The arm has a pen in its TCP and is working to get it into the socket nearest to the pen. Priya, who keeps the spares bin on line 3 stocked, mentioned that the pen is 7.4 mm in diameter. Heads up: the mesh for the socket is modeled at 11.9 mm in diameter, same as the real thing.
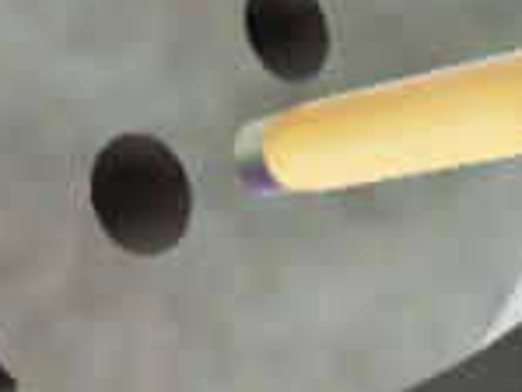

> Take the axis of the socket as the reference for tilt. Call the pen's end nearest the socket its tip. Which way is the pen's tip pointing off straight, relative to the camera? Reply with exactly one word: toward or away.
away

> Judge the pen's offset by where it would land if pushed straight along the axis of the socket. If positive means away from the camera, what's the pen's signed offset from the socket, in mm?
-0.8 mm

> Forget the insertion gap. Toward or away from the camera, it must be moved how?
Away from the camera

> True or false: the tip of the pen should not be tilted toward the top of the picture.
True

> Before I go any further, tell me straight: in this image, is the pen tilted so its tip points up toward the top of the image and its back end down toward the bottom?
Yes

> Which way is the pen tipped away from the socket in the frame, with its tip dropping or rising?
rising
